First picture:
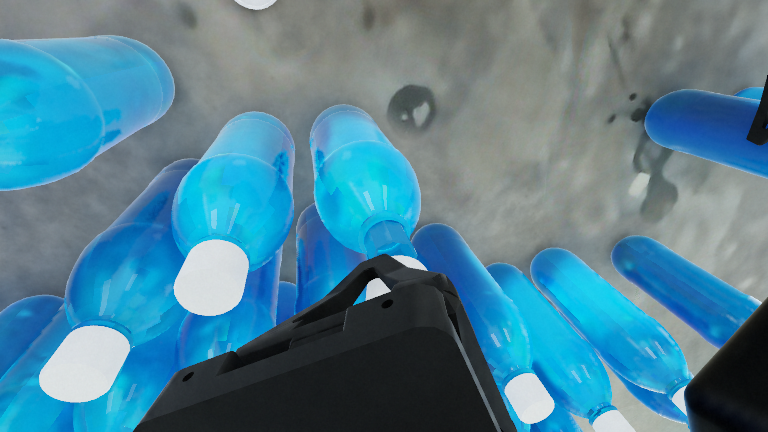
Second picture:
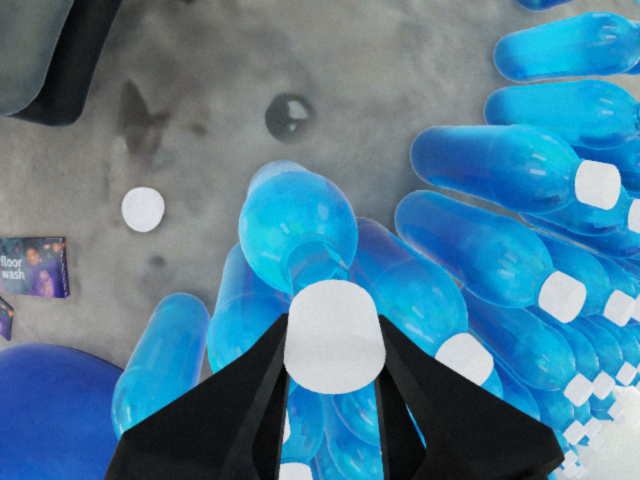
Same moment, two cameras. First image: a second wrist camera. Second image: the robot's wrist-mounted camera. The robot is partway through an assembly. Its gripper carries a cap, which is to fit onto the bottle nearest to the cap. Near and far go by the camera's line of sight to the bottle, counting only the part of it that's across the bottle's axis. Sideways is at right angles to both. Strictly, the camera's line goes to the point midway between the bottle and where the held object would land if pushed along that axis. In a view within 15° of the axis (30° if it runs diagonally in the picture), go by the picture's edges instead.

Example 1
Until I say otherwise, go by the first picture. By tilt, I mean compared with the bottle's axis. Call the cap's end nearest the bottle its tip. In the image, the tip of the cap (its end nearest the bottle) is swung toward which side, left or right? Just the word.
right
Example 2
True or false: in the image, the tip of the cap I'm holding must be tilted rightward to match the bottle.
False
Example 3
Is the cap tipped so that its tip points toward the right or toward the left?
Its tip points toward the right.
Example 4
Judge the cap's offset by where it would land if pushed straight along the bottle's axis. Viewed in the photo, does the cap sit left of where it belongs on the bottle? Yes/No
Yes
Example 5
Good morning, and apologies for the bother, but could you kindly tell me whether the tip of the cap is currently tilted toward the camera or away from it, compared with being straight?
Away
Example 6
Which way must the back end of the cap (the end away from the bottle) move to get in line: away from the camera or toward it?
Away from the camera
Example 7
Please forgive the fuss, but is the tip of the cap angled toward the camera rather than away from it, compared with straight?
No
